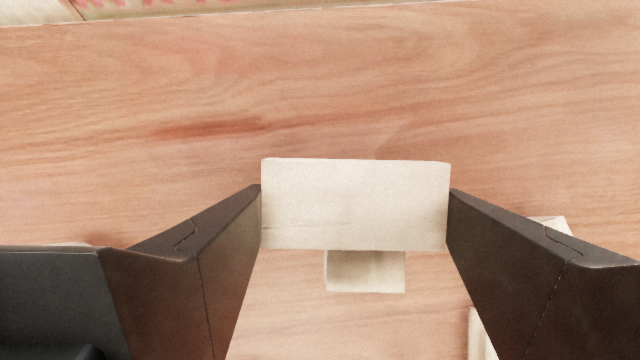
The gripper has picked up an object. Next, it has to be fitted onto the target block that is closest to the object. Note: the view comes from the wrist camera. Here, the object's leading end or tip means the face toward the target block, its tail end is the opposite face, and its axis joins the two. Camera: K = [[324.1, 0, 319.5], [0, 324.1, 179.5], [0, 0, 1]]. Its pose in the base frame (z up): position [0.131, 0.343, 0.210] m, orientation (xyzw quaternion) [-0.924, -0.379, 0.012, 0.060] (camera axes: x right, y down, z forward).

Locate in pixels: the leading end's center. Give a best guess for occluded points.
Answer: (350, 199)
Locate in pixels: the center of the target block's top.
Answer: (366, 252)
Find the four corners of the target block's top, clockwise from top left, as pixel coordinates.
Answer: (326, 212), (405, 213), (406, 294), (325, 293)
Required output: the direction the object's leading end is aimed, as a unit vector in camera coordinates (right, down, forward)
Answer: [-0.01, -0.12, 0.99]
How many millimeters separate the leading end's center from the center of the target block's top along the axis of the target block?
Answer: Can't tell exactly from nearly end-on: roughly 2 to 16 mm. A look from the side would settle it.
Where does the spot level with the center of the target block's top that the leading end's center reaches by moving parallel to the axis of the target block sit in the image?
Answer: (348, 200)
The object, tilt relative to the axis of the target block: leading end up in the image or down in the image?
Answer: Up
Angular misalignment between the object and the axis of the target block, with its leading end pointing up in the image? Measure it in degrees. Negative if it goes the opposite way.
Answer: 14
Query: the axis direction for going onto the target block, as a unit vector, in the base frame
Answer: [0.00, 0.00, -1.00]
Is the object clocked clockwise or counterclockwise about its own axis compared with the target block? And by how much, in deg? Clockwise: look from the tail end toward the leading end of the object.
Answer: 0 deg
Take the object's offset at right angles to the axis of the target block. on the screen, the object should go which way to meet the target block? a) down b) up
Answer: a
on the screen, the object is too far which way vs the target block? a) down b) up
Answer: b
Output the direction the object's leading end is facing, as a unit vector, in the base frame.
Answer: [-0.16, 0.18, -0.97]
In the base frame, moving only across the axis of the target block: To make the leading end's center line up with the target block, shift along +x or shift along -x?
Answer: +x
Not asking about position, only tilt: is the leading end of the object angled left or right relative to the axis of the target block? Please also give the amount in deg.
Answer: 1 deg right
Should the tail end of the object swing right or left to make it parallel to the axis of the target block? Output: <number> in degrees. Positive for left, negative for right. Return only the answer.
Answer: -1
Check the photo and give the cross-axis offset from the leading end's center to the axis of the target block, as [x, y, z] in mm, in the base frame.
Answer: [18.3, -9.6, 0.0]
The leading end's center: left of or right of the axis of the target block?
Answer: Left
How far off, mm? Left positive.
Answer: 6.3 mm
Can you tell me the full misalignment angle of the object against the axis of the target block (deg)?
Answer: 14
